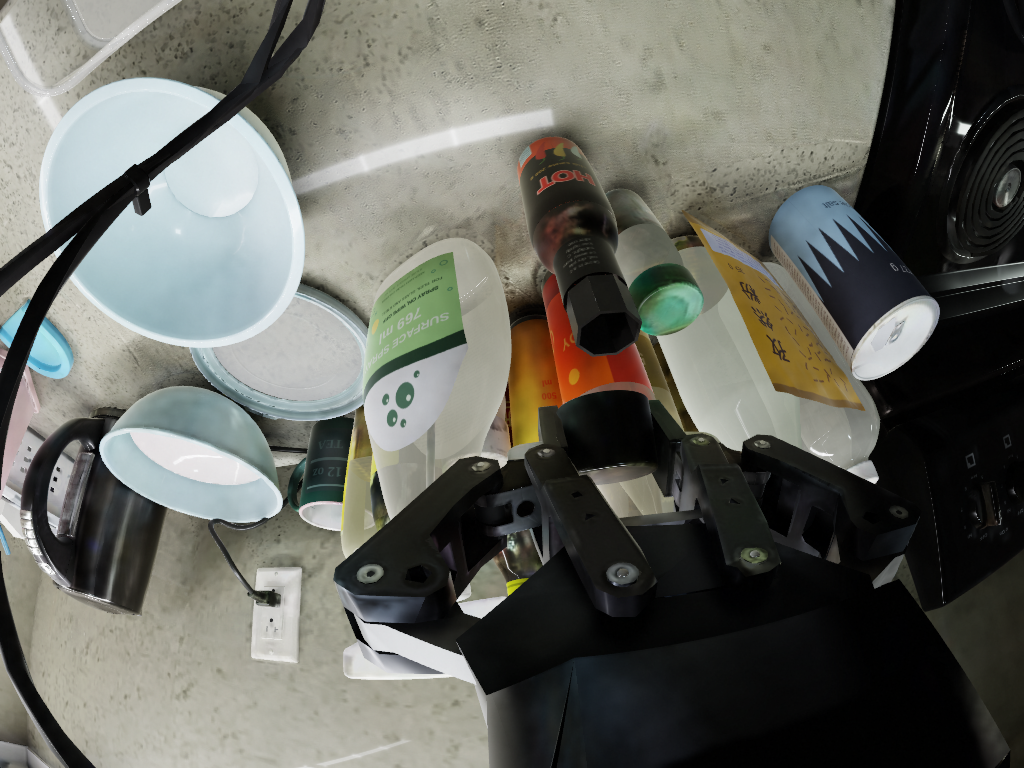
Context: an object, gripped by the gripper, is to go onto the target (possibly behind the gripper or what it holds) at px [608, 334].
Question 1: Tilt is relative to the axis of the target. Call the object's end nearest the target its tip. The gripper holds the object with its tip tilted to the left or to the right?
The tip is tilted to the right.

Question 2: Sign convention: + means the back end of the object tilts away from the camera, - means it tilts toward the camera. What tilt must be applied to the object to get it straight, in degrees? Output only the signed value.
-13

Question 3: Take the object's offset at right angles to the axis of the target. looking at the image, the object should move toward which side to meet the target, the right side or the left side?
the right side

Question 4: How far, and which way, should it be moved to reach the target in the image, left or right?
10.4 mm right

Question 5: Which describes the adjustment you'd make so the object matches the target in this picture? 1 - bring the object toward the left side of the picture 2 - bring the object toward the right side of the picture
2
